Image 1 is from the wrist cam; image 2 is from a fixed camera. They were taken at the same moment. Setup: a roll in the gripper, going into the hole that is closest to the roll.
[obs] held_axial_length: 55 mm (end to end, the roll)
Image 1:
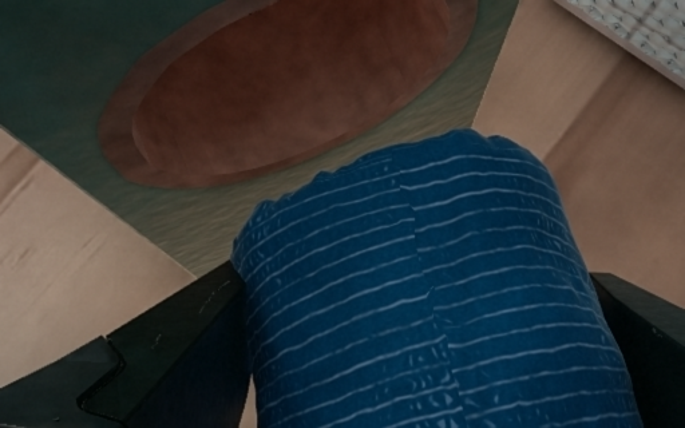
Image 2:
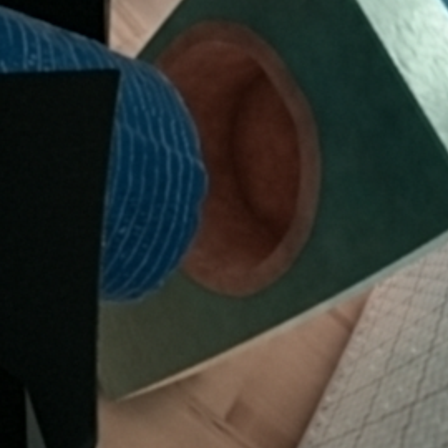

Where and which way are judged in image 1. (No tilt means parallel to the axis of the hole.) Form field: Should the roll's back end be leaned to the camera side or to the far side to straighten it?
The back end should be leaned 10° to the far side.
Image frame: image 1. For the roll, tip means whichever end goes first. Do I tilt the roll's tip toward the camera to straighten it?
Yes.
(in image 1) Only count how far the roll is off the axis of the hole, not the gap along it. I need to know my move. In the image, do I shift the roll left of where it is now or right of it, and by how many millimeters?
Left of it, 5.0 mm
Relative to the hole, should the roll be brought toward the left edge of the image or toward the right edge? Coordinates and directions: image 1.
It should be brought toward the left edge.
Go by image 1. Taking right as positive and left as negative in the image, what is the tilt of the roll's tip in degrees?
10°
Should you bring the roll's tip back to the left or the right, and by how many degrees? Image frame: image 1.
The left, 10°
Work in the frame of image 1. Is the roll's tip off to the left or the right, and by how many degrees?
The right, 10°
